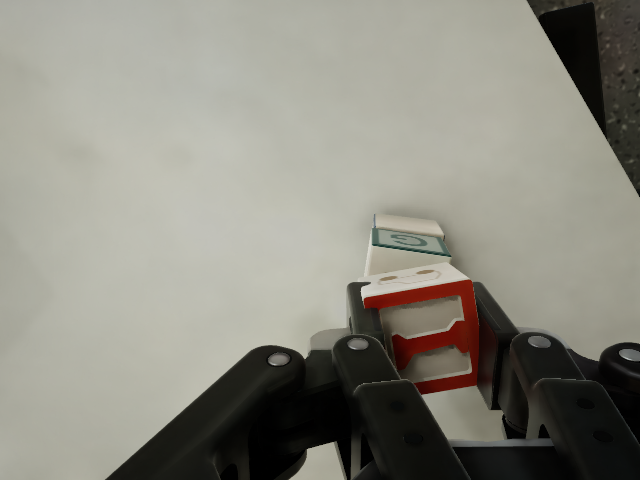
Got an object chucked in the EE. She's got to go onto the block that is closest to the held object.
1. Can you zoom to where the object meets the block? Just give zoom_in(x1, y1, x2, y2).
zoom_in(310, 210, 530, 430)
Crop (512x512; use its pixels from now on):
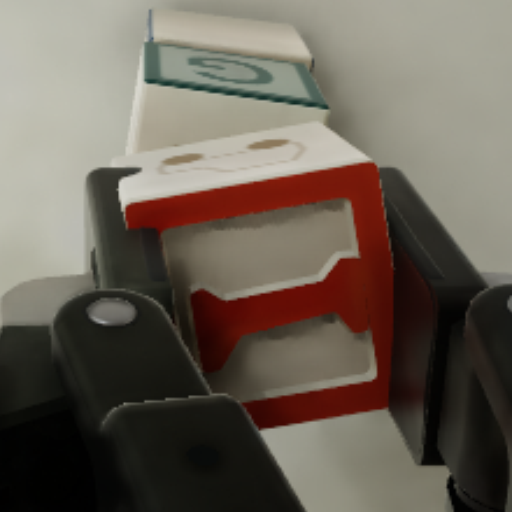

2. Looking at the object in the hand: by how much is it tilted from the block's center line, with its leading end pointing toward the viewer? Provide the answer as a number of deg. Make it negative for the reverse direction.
-6

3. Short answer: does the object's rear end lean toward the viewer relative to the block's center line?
Yes

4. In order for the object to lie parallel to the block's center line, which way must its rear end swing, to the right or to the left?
Left

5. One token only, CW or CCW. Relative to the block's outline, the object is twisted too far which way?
CCW

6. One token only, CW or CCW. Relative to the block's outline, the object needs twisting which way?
CW

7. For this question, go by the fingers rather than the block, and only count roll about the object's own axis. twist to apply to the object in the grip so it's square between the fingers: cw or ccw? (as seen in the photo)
cw

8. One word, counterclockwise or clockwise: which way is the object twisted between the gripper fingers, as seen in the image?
counterclockwise
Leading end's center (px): [231, 241]
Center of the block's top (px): [221, 181]
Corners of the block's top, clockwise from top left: [142, 78], [333, 106], [298, 282], [115, 254]
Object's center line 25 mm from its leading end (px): [262, 293]
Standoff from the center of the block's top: 27 mm
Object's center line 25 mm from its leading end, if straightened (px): [246, 316]
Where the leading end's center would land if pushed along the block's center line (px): [220, 180]
